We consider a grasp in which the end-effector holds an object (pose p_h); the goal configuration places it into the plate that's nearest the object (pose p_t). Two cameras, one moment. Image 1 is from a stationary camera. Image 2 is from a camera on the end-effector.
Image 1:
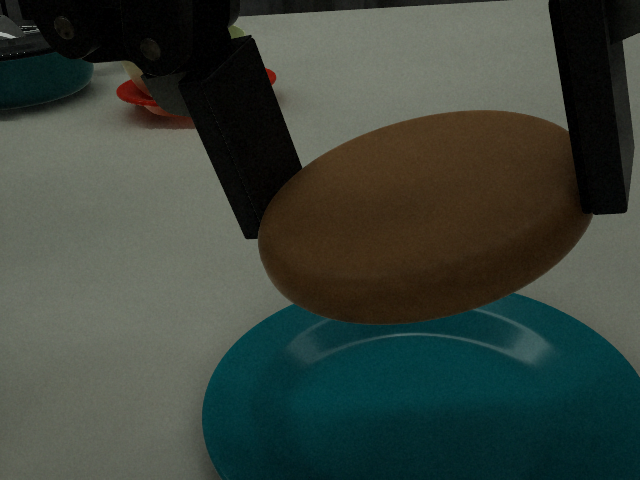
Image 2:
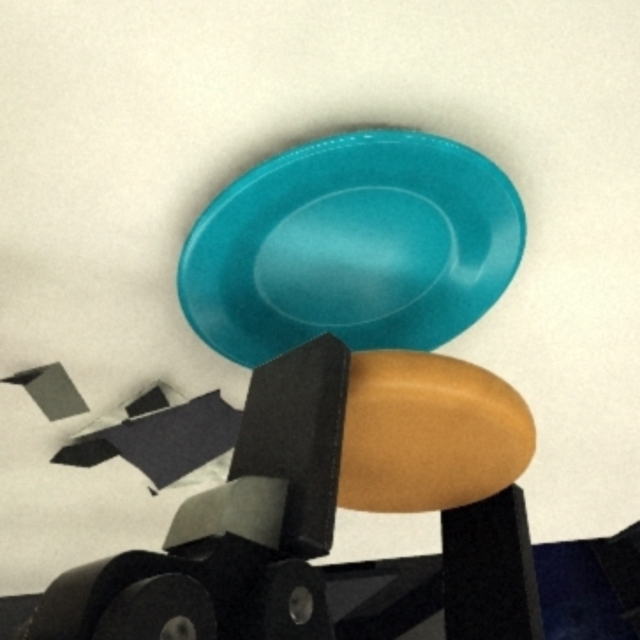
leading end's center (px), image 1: (424, 224)
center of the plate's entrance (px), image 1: (417, 383)
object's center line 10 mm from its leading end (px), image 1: (413, 181)
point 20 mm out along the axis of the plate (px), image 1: (417, 309)
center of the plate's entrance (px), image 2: (361, 281)
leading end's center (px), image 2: (393, 422)
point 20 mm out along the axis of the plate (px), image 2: (377, 337)
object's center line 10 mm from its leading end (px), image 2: (392, 462)
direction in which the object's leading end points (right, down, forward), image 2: [0.02, -0.70, 0.72]
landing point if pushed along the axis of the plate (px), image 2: (358, 290)
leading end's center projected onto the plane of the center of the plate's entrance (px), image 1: (423, 394)

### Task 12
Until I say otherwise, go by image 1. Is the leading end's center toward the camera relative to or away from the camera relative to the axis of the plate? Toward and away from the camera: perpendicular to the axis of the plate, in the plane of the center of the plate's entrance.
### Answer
toward

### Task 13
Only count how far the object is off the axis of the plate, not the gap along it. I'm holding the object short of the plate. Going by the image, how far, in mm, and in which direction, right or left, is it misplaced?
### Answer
1.4 mm, right

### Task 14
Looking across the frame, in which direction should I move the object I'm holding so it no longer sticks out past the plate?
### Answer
To the left.

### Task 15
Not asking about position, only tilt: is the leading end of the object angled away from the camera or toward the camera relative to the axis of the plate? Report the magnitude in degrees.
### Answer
7 degrees away

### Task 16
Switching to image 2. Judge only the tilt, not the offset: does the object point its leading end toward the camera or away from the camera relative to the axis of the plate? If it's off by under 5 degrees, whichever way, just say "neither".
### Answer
neither

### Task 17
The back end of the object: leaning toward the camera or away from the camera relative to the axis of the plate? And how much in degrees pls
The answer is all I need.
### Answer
4 degrees toward
